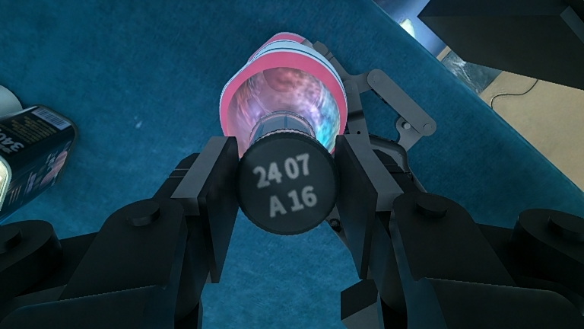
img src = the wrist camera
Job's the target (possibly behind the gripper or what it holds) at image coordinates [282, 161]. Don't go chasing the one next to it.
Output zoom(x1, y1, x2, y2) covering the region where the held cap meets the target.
zoom(230, 100, 380, 250)
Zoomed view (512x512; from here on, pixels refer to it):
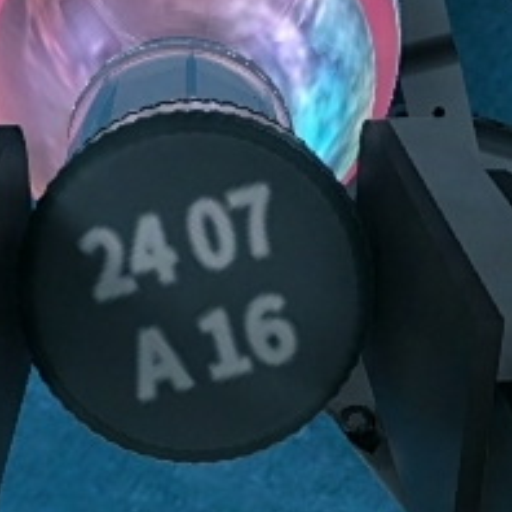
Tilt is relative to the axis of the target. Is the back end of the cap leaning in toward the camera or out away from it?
toward
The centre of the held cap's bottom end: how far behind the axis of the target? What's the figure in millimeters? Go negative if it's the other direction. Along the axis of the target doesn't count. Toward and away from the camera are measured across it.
2
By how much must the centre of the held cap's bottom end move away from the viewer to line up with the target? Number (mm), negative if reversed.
-2
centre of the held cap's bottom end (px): (195, 254)
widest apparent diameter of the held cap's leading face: 311 px
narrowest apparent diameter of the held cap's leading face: 305 px
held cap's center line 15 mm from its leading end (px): (195, 285)
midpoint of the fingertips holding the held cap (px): (195, 251)
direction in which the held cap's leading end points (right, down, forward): [-0.02, -0.15, 0.99]
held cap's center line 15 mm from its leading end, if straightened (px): (195, 336)
